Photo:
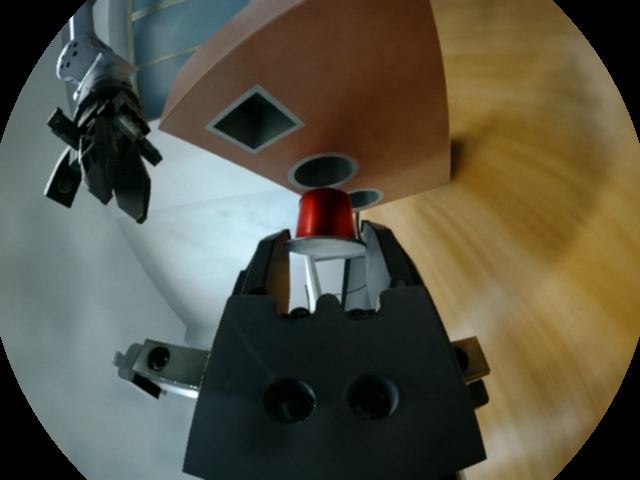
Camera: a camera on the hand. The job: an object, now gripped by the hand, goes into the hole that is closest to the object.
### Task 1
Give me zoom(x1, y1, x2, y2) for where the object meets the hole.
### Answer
zoom(270, 130, 400, 260)
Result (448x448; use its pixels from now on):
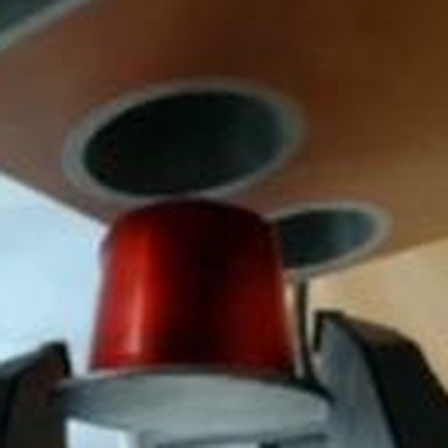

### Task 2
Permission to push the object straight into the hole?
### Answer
No. Tilt the object's rear end 10° right, pivoting on its leading end. Shift the object 5 mm closer to the camera. Then push it straight in.

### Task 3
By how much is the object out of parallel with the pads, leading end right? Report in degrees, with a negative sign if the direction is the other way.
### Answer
4
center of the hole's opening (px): [185, 149]
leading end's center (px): [192, 213]
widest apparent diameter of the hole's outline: 205 px
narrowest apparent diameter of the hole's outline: 100 px
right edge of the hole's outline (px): [285, 133]
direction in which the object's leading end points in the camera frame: [0.02, -0.97, 0.24]
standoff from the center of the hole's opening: 8 mm
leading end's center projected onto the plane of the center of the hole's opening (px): [184, 165]
